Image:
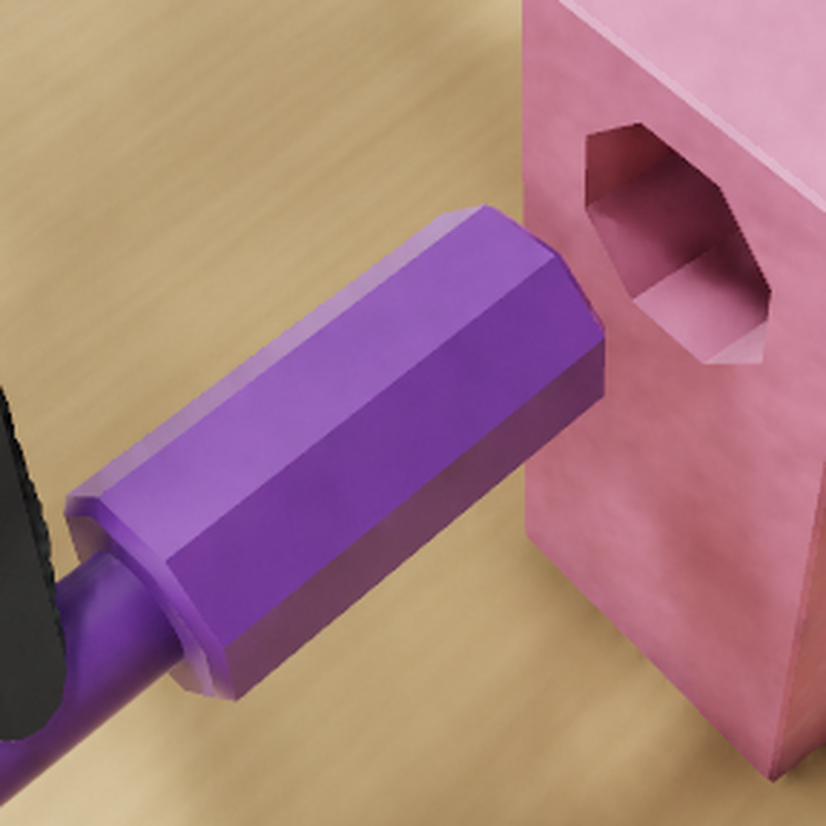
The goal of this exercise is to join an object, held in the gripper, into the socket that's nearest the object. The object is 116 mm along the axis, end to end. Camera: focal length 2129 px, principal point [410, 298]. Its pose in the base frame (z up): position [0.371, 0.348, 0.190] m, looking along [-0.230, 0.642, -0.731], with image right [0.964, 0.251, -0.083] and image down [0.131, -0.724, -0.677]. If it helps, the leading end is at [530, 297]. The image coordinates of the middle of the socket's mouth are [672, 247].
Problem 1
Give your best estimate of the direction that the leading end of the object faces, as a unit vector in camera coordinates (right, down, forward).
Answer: [0.73, -0.56, 0.40]
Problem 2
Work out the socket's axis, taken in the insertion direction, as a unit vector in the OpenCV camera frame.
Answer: [0.79, -0.49, 0.37]
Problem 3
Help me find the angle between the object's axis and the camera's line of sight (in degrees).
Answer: 64
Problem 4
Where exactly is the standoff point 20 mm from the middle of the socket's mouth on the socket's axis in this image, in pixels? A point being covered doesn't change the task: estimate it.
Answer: [480, 371]
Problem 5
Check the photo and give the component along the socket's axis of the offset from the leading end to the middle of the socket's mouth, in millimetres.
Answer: 12.3
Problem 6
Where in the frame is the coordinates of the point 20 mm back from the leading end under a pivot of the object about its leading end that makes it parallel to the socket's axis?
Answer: [328, 426]
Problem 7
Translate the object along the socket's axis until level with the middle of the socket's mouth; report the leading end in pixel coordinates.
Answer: [647, 223]
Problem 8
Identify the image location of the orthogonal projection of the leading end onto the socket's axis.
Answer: [556, 322]
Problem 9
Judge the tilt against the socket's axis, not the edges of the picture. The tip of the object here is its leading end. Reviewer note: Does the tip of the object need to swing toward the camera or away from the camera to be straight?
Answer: The tip needs to swing 2° toward the camera.
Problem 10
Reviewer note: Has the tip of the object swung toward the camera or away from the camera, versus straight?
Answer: The tip has swung 2° away from the camera.
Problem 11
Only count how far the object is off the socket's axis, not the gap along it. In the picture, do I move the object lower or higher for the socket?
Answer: Move it lower in the picture.
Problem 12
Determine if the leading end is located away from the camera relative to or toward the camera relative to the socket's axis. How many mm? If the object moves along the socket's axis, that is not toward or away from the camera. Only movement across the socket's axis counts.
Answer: 1.5 mm away
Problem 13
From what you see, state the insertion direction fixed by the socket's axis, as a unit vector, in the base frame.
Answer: [0.61, 0.79, 0.00]
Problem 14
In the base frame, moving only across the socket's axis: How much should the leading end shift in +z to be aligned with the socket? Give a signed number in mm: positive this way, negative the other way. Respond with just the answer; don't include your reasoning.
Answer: -0.4
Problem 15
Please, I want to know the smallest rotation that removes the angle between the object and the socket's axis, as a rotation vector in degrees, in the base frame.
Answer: [-1, 1, -6]
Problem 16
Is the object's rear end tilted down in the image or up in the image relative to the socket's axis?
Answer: Down
